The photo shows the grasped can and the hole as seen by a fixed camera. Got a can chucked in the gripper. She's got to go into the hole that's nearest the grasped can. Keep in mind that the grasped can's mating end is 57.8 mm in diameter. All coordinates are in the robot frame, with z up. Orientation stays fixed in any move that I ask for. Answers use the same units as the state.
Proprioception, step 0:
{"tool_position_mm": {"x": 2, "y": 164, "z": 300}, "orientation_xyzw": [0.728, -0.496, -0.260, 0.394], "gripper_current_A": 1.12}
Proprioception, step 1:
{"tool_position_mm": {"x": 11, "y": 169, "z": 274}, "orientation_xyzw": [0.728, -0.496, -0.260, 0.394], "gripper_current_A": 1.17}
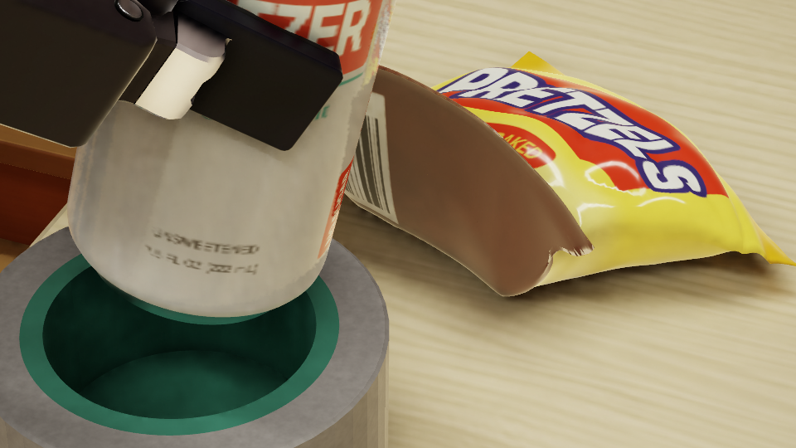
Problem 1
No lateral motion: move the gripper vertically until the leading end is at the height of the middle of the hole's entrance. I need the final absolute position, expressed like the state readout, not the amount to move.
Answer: {"x": 11, "y": 169, "z": 260}
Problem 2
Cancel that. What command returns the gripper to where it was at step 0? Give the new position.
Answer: {"x": 2, "y": 164, "z": 300}
